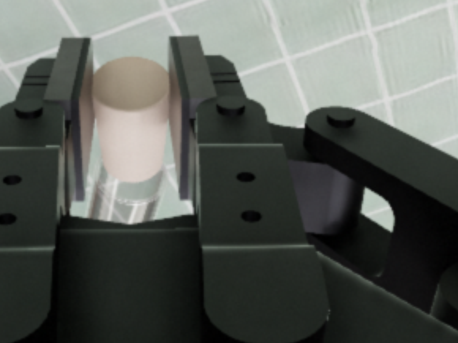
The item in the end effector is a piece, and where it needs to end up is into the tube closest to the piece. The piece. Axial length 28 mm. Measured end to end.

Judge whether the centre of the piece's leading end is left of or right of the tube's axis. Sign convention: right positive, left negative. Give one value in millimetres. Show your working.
Leading end at (132,160), tube at (131,172)
Gap along the axis ≈ 3.0 mm
Pushed straight in, it lands at (131,167)
Its miss has a component of 1.9 px left
Scale that way ≈ 3.86 px/mm
Offset = 1.9 / 3.86 = 0.5 mm
Answer: -0.5

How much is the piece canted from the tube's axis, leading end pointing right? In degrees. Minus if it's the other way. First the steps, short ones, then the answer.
Leading end at (132,160)
20 mm back along its center line: (131,106)
If it were straight, that would be at (146,108)
The difference has a component of 14.8 px left
At about 4.22 px/mm, that's 14.8 / 4.22 = 3.5 mm
Its rear end leans asin(3.5 / 20) = 10° that way, so its leading end points right
Answer: 10

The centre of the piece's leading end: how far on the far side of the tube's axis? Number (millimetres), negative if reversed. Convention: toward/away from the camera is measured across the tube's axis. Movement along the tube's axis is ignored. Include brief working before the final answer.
Leading end at (132,160), tube at (131,172)
Gap along the axis ≈ 3.0 mm
Pushed straight in, it lands at (131,167)
Its miss has a component of 4.6 px away from the camera
Scale that way ≈ 2.97 px/mm
Offset = 4.6 / 2.97 = 1.5 mm
Answer: 1.5
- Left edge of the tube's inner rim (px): (99,163)
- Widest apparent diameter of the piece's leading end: 60 px
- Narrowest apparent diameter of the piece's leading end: 46 px
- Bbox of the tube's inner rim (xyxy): [98, 146, 164, 199]
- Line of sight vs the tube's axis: 39°
